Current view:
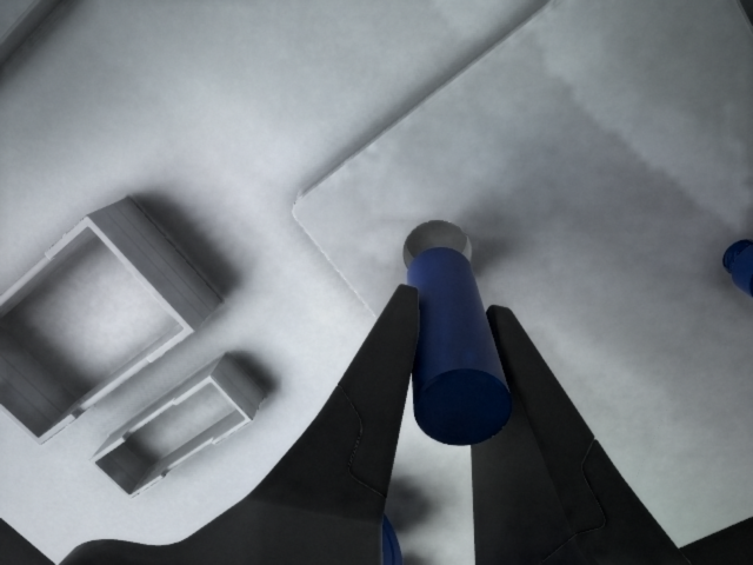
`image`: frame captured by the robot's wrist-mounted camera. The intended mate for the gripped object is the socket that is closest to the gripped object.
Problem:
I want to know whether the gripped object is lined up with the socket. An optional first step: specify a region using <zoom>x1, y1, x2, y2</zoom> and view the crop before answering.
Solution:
<zoom>280, 190, 600, 510</zoom>
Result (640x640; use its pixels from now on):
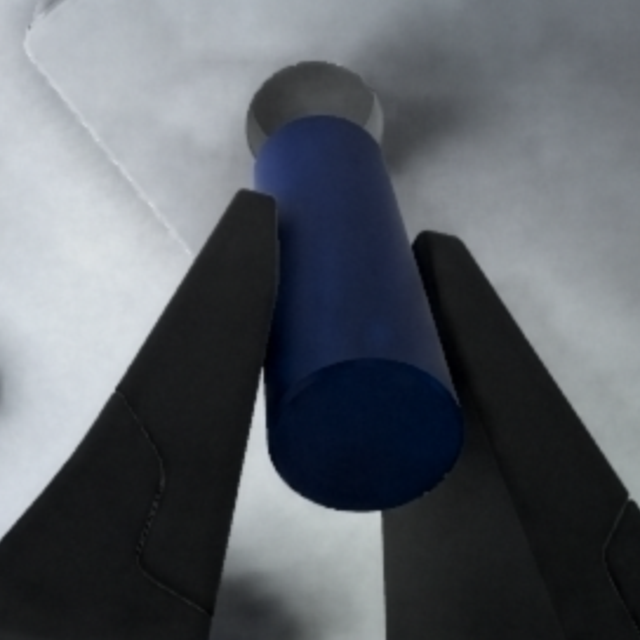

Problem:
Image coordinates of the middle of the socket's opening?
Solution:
(314, 127)

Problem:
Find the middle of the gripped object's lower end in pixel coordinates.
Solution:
(319, 174)

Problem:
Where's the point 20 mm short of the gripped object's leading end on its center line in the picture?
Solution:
(333, 259)

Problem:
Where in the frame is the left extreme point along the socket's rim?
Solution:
(246, 132)

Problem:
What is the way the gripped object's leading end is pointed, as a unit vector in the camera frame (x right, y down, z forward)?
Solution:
[0.03, -0.45, 0.89]

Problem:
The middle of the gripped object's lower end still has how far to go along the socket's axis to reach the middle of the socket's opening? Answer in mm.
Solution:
6.1 mm

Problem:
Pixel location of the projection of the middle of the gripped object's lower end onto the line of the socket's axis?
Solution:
(315, 143)

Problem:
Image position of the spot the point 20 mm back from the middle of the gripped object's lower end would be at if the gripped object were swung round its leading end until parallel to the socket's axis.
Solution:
(324, 241)

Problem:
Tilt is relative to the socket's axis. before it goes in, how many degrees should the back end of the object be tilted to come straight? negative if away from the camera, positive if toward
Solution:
+6°

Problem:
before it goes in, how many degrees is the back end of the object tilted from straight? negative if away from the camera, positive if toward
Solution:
-6°

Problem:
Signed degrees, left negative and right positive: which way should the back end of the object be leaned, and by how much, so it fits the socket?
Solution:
-3°

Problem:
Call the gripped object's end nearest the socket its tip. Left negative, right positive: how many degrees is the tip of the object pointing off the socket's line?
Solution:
-3°

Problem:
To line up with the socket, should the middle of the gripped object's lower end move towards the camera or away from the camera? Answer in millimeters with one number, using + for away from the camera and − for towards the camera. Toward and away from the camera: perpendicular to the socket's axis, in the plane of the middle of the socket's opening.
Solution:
-4.0

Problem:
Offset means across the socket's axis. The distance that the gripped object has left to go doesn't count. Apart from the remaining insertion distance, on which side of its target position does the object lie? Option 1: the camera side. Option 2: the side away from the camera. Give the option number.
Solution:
2
